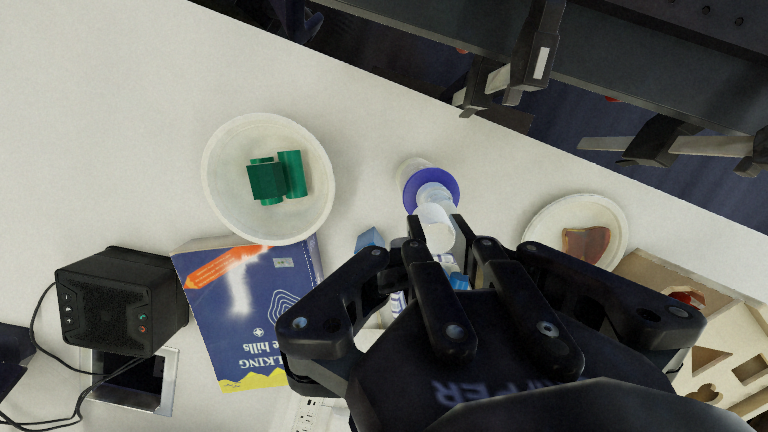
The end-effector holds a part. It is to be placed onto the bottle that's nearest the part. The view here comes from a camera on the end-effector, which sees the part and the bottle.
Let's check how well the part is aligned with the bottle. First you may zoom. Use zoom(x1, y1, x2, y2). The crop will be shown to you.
zoom(390, 180, 490, 280)
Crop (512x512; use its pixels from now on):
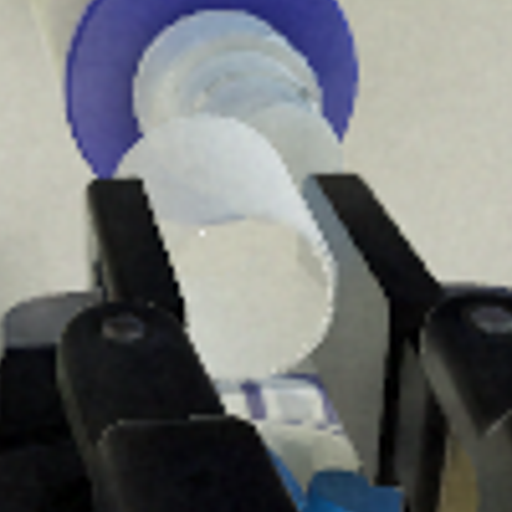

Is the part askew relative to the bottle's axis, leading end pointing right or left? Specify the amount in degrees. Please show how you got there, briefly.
Leading end at [198, 201]
30 mm back along its center line: [243, 294]
If it were straight, that would be at [241, 278]
The difference has a component of 3.2 px right
At about 8.71 px/mm, that's 3.2 / 8.71 = 0.4 mm
Its rear end leans asin(0.4 / 30) = 1° that way, so its leading end points left
=> Left, 1°

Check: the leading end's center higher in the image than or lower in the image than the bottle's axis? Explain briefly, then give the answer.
Leading end at [198, 201], bottle at [280, 166]
Gap along the axis ≈ 2.0 mm
Pushed straight on, it lands at [196, 197]
Its miss has a component of 30.2 px down in the image
Scale that way ≈ 7.03 px/mm
Offset = 30.2 / 7.03 = 4.3 mm
=> Lower

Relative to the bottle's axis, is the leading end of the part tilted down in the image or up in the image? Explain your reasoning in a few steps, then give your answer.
Leading end at [198, 201]
30 mm back along its center line: [243, 294]
If it were straight, that would be at [241, 278]
The difference has a component of 16.3 px down in the image
At about 8.18 px/mm, that's 16.3 / 8.18 = 2.0 mm
Its rear end leans asin(2.0 / 30) = 4° that way, so its leading end points up in the image
=> Up
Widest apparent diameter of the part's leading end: 183 px
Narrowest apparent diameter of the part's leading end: 165 px
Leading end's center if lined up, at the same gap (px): [283, 170]
